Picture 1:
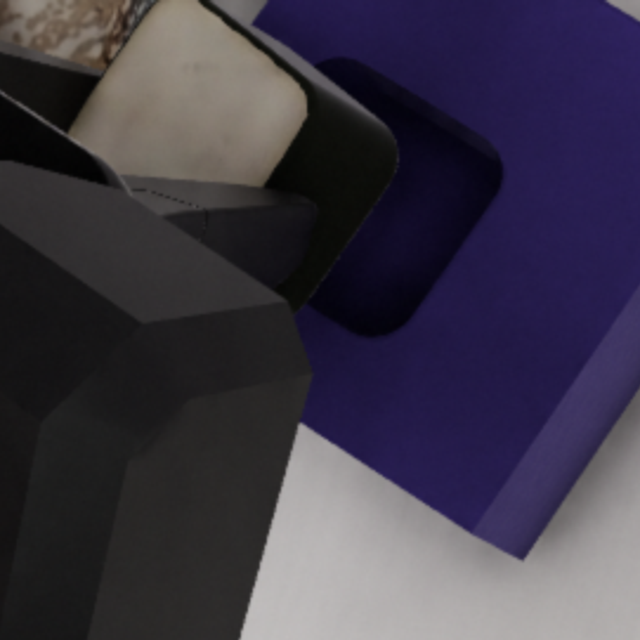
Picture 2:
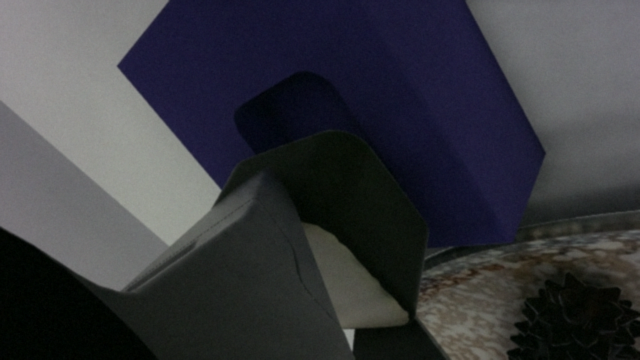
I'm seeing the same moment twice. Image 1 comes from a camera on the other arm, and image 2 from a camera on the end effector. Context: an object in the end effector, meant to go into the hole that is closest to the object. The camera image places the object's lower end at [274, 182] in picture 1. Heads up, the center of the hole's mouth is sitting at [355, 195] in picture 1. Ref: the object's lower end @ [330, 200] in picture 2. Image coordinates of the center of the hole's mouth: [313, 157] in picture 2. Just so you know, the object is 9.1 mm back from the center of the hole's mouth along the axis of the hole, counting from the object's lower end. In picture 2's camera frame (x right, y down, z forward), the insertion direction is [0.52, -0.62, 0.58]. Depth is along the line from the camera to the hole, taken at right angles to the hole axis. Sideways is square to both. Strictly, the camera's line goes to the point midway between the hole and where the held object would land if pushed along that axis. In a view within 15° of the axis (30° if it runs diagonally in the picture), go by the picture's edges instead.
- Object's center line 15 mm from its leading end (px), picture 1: [215, 153]
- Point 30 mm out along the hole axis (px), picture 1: [289, 128]
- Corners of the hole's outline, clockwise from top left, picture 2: [224, 114], [316, 59], [416, 207], [310, 224]
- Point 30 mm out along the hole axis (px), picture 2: [243, 236]
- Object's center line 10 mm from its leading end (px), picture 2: [319, 232]
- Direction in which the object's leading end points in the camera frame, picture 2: [0.28, -0.73, 0.63]
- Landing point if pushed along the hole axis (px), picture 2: [348, 177]
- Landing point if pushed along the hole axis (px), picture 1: [295, 201]
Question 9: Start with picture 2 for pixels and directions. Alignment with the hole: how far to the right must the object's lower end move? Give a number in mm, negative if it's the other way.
-11
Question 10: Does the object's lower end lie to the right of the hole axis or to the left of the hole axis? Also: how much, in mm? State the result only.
11 mm right
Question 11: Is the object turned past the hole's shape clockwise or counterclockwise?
clockwise
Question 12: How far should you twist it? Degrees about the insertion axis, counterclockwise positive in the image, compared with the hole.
+6
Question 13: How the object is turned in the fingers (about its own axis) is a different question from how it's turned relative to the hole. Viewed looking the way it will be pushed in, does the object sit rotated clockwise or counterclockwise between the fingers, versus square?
clockwise
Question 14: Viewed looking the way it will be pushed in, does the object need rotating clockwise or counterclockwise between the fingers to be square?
counterclockwise
